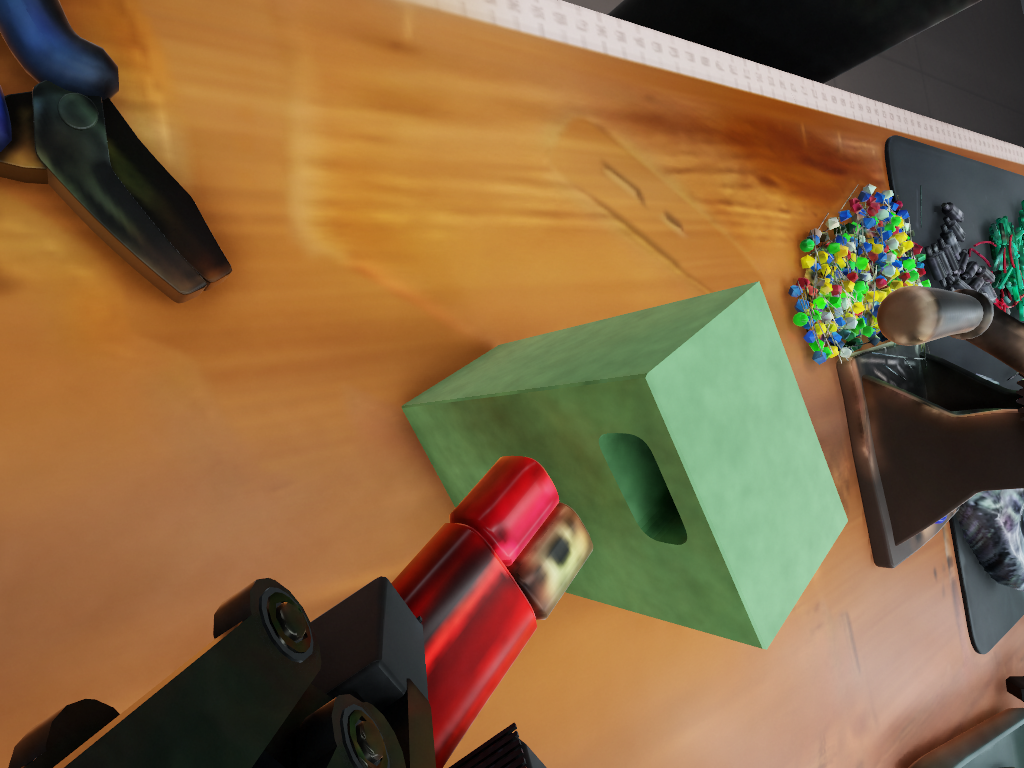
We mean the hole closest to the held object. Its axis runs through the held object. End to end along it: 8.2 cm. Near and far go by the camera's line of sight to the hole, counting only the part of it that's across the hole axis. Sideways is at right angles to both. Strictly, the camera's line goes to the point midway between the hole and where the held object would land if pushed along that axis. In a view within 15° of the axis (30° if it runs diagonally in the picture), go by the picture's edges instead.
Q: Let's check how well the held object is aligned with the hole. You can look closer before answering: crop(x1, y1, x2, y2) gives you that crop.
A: crop(310, 220, 850, 760)
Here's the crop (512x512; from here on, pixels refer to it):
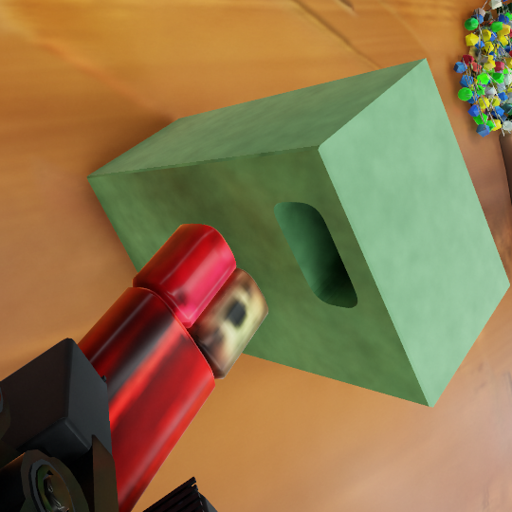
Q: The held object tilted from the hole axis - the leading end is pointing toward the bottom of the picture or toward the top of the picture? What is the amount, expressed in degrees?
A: 9 deg up
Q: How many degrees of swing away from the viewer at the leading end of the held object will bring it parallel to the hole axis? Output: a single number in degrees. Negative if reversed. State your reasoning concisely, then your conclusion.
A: If it were straight, the held object would be seen about 60° from end-on
It's seen about 59° from end-on
Its tail end leans 60 - 59 = 1° toward the viewer, so its leading end points away from the viewer
=> -1
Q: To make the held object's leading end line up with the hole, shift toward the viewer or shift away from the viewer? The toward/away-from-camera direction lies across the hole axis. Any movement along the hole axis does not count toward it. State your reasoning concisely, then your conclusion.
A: Leading end at x=229, y=264, hole at x=315, y=255
Gap along the axis ≈ 11.6 mm
Pushed straight in, it lands at x=269, y=228
Its miss has a component of 14.2 px away from the viewer
Scale that way ≈ 3.26 px/mm
Offset = 14.2 / 3.26 = 4.4 mm
=> Toward
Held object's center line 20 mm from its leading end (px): x=160, y=353
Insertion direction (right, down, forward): [0.69, -0.47, 0.55]
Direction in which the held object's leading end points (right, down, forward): [0.57, -0.57, 0.59]
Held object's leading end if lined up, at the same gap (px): x=275, y=295
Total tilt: 9 deg
